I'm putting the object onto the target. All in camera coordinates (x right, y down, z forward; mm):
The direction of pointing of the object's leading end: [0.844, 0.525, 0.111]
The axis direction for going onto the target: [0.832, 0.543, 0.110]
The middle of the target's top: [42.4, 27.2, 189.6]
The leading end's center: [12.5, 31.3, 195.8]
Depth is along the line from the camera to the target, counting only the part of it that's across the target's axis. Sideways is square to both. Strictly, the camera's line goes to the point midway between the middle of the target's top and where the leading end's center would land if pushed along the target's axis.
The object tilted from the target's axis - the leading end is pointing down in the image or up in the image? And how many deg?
1° up
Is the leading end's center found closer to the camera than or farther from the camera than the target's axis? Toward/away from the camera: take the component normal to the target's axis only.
Farther
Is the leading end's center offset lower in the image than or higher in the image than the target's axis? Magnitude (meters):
0.0193 m lower
